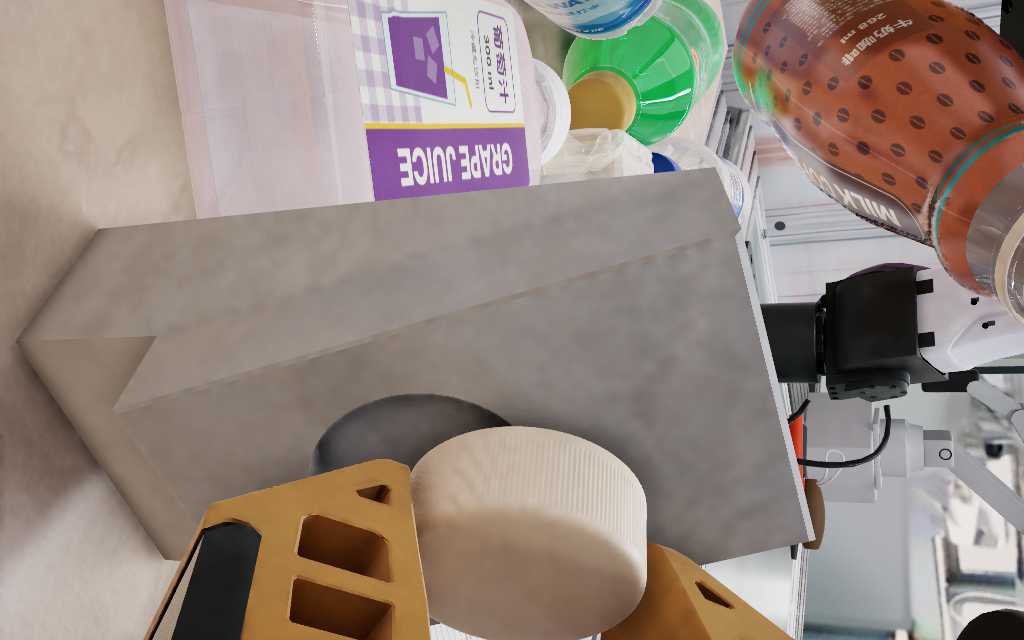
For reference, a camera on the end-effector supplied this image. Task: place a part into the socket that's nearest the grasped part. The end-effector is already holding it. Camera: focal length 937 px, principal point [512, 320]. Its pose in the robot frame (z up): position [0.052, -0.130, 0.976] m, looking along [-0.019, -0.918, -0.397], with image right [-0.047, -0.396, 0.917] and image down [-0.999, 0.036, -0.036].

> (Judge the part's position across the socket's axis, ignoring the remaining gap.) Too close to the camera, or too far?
Too close.
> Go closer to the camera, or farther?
Farther.
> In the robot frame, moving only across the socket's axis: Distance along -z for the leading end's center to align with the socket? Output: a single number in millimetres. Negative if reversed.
14
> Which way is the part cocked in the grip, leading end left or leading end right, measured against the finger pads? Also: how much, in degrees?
Right, 3 degrees
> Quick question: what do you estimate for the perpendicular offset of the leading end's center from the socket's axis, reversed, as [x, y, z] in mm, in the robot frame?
[-0.1, 5.4, -14.4]
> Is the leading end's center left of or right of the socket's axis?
Right
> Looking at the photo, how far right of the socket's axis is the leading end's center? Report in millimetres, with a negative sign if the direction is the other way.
15
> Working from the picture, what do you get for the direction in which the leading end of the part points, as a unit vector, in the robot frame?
[0.66, -0.73, -0.19]
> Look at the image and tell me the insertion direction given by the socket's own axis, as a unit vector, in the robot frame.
[0.52, -0.80, -0.30]
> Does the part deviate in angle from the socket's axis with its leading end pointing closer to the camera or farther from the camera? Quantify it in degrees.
Closer, 11 degrees
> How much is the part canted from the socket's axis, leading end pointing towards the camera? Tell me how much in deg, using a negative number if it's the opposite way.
11
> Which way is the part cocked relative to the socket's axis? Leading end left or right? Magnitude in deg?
Right, 3 degrees
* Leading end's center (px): [525, 504]
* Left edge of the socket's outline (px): [308, 480]
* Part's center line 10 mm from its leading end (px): [520, 562]
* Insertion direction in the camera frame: [0.01, -0.54, 0.84]
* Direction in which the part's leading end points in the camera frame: [0.08, -0.68, 0.73]
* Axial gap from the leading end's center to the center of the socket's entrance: 5 mm
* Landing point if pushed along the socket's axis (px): [525, 484]
